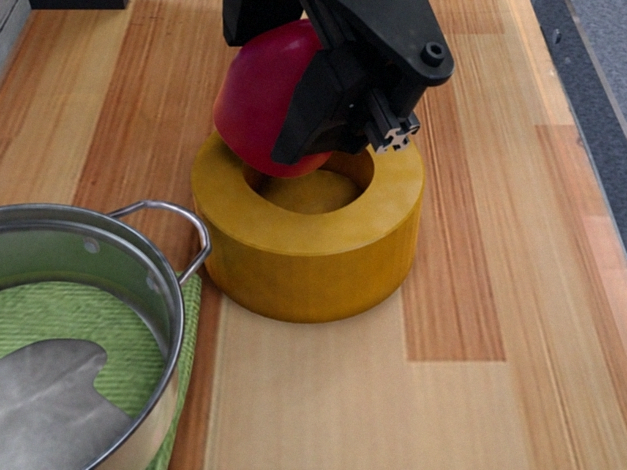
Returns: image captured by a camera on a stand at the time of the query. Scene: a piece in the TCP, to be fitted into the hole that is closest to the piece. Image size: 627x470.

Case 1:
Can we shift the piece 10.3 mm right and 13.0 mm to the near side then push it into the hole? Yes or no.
No. Swing the piece's rear end 16 degrees left and 12 degrees to the far side, pivoting on its leading end. Then make that move, and slide it straight in.
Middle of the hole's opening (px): (308, 167)
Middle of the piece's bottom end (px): (275, 125)
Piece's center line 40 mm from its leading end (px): (309, 39)
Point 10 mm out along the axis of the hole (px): (307, 144)
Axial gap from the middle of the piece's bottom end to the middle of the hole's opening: 7.5 mm
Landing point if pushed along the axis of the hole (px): (276, 143)
